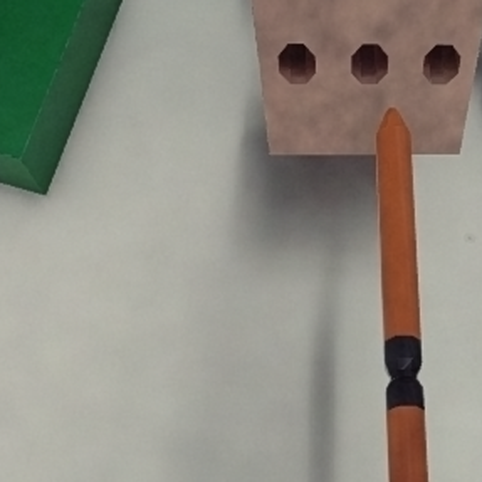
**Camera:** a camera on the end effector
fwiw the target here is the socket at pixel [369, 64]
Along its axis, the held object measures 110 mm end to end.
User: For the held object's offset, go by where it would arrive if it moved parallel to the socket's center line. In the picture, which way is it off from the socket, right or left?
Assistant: right
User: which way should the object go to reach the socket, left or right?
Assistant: left
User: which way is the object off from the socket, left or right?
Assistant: right
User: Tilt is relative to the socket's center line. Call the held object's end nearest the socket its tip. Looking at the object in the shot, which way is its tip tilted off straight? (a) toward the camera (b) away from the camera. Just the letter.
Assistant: a
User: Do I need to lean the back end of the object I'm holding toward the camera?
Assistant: Yes.
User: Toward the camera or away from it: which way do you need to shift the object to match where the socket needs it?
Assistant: Away
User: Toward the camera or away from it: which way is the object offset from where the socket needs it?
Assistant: Toward
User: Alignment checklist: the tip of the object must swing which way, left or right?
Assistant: left
